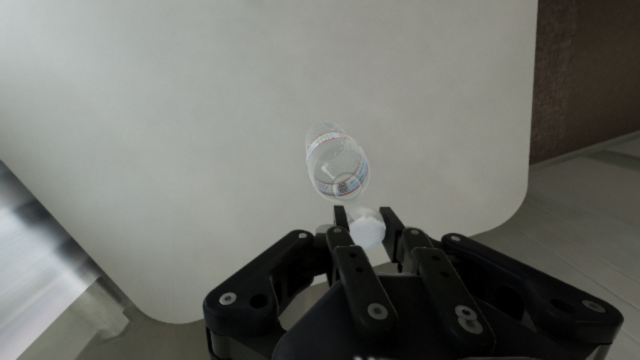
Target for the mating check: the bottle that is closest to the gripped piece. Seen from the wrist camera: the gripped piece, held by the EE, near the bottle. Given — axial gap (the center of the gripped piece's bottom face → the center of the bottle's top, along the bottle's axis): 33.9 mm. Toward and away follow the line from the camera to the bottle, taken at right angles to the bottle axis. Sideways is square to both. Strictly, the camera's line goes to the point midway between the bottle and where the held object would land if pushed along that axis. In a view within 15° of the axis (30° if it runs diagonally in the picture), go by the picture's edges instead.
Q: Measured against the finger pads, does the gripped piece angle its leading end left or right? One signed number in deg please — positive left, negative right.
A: 1
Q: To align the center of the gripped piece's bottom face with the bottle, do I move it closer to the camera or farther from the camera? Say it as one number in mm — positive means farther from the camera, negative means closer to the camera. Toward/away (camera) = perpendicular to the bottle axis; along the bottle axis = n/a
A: -8.0
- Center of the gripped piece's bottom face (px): [362, 223]
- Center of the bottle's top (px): [349, 192]
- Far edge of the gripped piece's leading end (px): [369, 238]
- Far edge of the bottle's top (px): [354, 203]
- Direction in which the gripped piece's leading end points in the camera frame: [0.00, -0.40, 0.92]
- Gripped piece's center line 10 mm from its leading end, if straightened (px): [366, 231]
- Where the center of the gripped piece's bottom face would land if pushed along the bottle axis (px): [351, 200]
